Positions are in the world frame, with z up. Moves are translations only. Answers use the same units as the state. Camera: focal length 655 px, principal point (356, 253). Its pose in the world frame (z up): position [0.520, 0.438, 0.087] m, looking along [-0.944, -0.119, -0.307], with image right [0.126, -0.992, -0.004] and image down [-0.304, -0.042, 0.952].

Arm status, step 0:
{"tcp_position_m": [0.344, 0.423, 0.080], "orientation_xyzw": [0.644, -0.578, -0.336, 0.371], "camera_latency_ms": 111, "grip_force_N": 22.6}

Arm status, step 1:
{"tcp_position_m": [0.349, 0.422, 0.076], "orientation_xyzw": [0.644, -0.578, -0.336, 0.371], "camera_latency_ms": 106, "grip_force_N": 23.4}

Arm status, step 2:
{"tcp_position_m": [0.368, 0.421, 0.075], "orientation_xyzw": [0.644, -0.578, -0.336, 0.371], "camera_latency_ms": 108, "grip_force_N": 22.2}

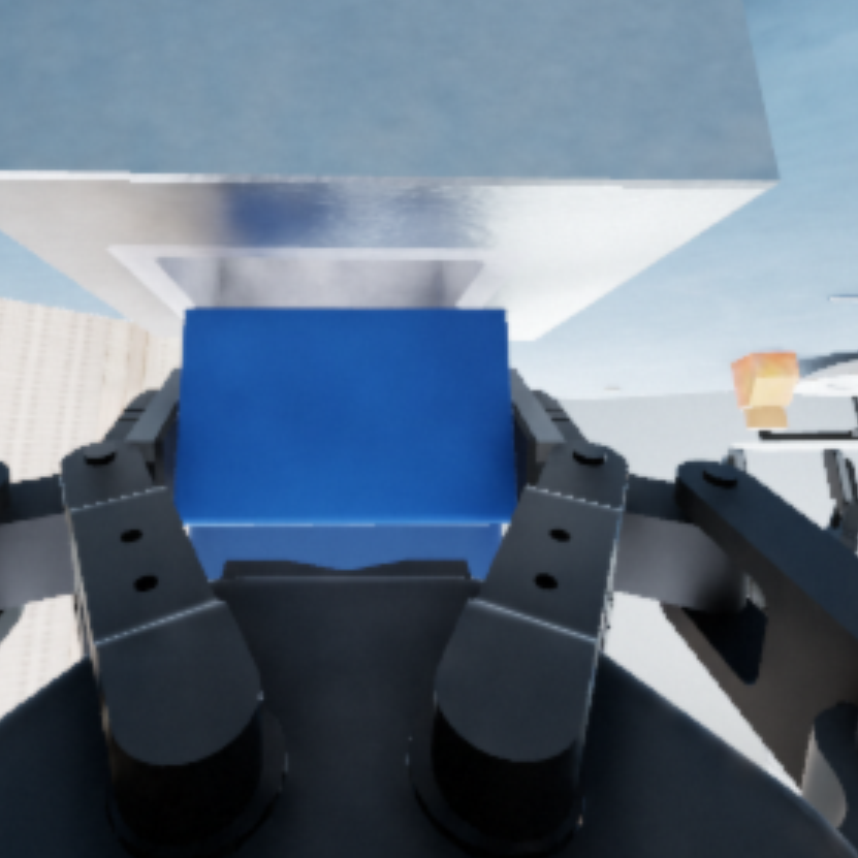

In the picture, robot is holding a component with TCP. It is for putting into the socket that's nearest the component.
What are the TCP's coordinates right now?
[0.368, 0.421, 0.075]
